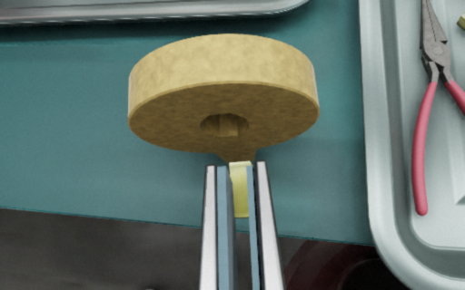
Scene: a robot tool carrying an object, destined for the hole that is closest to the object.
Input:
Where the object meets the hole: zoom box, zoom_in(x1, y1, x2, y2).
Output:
zoom_in(140, 80, 300, 240)
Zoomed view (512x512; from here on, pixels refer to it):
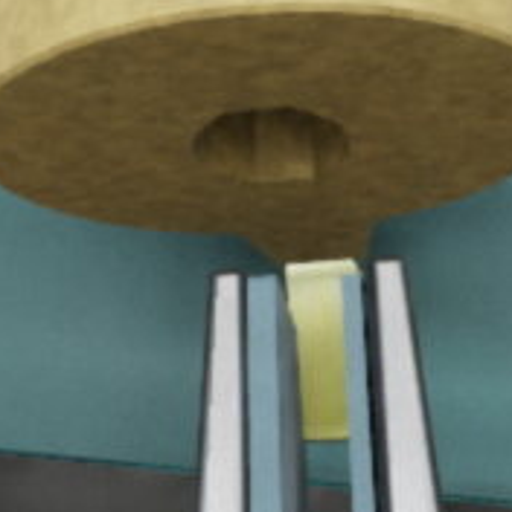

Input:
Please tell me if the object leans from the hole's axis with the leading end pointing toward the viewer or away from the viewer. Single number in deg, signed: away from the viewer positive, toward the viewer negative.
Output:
-6

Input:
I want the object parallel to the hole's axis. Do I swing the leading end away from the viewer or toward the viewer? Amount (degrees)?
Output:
away, 6 degrees

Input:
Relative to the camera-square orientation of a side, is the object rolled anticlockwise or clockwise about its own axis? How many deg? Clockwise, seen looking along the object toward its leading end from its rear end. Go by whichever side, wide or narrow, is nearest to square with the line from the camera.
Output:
anticlockwise, 5 degrees

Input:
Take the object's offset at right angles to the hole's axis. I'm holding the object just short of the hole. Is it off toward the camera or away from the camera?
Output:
It's off away from the camera.

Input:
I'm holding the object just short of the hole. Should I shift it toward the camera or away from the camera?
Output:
I should shift it toward the camera.

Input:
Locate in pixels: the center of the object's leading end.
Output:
(329, 276)

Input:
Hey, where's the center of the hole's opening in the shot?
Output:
(271, 148)

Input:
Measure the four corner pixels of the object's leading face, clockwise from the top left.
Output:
(285, 263), (353, 257), (368, 286), (309, 291)

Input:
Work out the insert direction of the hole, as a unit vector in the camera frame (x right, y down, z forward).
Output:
[-0.06, -0.95, 0.31]

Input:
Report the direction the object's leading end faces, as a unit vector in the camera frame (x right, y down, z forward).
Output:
[-0.07, -0.98, 0.21]

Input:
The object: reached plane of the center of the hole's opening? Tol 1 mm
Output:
no

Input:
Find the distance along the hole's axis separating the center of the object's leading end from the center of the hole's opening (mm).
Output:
16.8 mm

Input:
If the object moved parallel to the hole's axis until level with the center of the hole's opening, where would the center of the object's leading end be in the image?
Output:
(320, 151)
